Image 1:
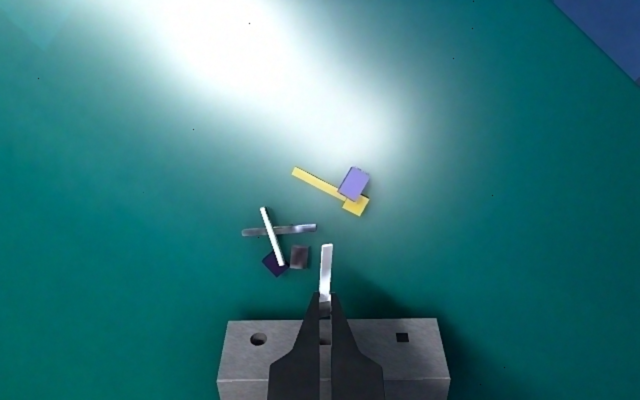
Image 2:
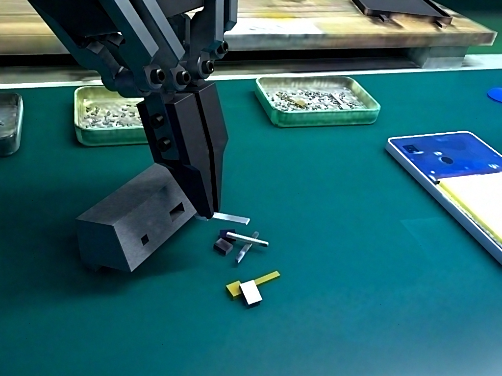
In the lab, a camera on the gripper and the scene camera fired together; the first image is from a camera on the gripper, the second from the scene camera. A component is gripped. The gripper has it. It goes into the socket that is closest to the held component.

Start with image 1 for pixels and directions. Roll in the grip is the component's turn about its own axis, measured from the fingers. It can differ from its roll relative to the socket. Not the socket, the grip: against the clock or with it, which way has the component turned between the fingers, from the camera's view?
against
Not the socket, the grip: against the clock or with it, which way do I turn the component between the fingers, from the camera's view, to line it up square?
with
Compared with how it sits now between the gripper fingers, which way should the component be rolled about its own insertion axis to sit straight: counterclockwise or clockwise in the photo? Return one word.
clockwise
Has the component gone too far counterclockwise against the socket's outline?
Yes
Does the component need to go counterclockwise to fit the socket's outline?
No
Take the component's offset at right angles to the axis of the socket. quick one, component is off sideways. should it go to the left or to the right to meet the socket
to the right
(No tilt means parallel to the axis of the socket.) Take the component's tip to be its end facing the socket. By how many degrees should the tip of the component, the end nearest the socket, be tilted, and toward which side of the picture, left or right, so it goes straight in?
4° to the right
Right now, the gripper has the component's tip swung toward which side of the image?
Left
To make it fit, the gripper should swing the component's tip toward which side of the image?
Right
